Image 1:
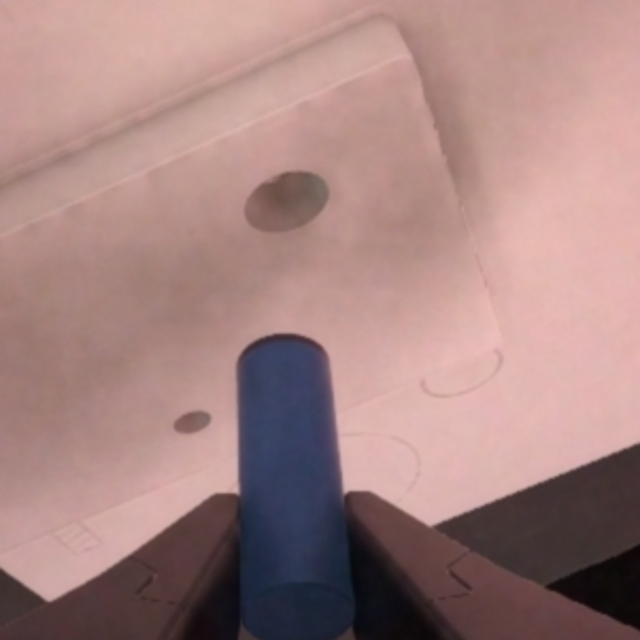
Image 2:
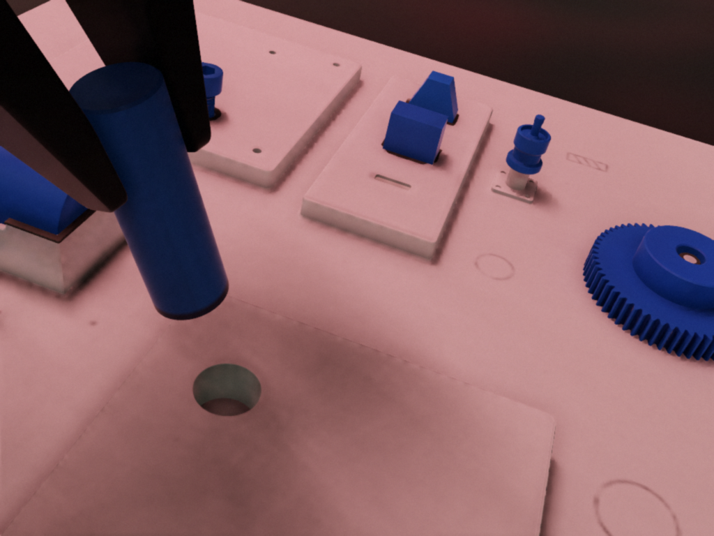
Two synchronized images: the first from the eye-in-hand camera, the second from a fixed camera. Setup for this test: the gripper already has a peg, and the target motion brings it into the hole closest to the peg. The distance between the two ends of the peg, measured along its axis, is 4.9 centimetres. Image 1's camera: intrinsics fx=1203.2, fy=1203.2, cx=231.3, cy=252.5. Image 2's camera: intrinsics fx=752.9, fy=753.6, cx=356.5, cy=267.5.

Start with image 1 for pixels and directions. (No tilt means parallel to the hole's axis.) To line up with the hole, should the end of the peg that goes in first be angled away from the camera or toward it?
toward
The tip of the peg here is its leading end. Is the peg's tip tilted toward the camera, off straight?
No.
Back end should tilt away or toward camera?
away
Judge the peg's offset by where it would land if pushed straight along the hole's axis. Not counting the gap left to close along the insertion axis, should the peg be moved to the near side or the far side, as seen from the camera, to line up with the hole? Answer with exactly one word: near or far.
far
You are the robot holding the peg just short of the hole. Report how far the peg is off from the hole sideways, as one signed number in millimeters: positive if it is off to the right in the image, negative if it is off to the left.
-10.6 mm
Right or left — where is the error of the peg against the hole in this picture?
Left
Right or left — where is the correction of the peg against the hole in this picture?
Right
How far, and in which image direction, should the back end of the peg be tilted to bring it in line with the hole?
10° to the right
